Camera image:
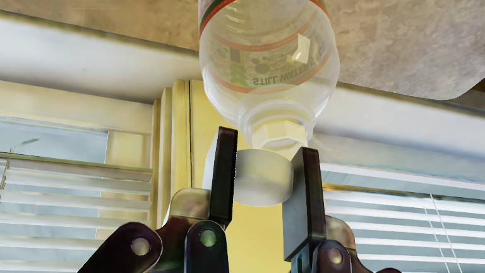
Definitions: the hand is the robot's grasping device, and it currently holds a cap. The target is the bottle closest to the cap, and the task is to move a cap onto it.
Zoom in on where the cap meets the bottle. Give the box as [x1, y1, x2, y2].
[170, 90, 340, 260]
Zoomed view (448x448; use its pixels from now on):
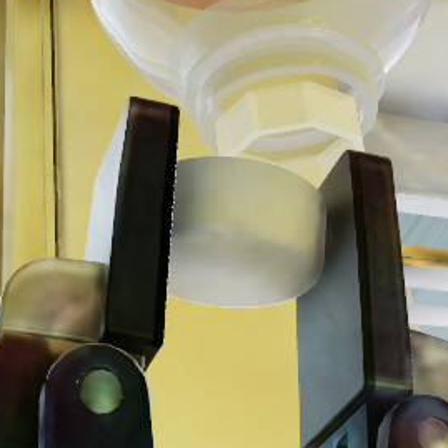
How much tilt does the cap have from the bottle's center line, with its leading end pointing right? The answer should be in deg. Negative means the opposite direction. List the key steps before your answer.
Leading end at [229, 204]
10 mm back along its center line: [224, 267]
If it were straight, that would be at [235, 265]
The difference has a component of 11.4 px left
At about 7.08 px/mm, that's 11.4 / 7.08 = 1.6 mm
Its rear end leans asin(1.6 / 10) = 9° that way, so its leading end points right
Answer: 9
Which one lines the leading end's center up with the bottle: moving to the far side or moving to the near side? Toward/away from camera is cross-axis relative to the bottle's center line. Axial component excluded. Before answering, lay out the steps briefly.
Leading end at [229, 204], bottle at [294, 165]
Gap along the axis ≈ 6.6 mm
Pushed straight on, it lands at [225, 166]
Its miss has a component of 6.8 px to the near side
Scale that way ≈ 3.59 px/mm
Offset = 6.8 / 3.59 = 1.9 mm
Answer: far side
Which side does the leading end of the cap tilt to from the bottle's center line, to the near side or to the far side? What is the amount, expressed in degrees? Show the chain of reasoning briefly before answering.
Leading end at [229, 204]
10 mm back along its center line: [224, 267]
If it were straight, that would be at [235, 265]
The difference has a component of 0.9 px to the far side
At about 3.32 px/mm, that's 0.9 / 3.32 = 0.3 mm
Its rear end leans asin(0.3 / 10) = 2° that way, so its leading end points to the near side
Answer: near side, 2°
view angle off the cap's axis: 62°
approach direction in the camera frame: [-0.07, -0.81, 0.58]
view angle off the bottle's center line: 58°
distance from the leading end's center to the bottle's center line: 10.4 mm
